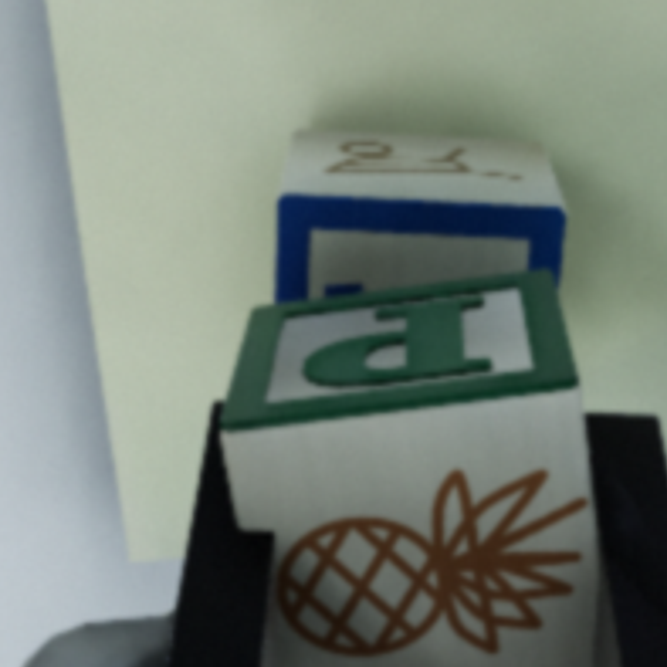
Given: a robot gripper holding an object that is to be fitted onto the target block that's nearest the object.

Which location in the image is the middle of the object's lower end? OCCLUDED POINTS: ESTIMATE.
(421,425)
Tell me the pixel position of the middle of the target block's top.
(414,337)
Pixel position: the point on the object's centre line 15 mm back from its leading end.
(421,490)
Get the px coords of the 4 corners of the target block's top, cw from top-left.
(275,193), (567,206), (545,472), (271,462)
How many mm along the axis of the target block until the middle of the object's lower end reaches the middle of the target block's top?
10.1 mm
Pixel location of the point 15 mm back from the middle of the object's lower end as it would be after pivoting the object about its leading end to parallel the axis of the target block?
(424,491)
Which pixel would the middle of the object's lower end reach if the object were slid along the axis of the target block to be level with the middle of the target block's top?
(419,387)
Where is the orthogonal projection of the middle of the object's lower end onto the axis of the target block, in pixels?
(416,373)
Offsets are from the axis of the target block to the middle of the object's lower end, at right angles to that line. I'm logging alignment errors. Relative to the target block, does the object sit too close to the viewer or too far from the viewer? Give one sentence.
It sits too far from the viewer.
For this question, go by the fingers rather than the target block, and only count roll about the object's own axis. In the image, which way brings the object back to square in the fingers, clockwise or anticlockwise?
clockwise
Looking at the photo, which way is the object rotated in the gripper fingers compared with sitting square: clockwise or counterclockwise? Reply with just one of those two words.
counterclockwise
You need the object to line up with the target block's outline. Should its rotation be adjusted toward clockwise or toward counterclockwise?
It should be adjusted toward clockwise.
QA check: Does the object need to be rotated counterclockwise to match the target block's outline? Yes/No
No
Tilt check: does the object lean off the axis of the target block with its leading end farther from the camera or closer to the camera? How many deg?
0.4° farther
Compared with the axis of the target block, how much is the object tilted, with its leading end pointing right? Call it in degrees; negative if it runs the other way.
0.8
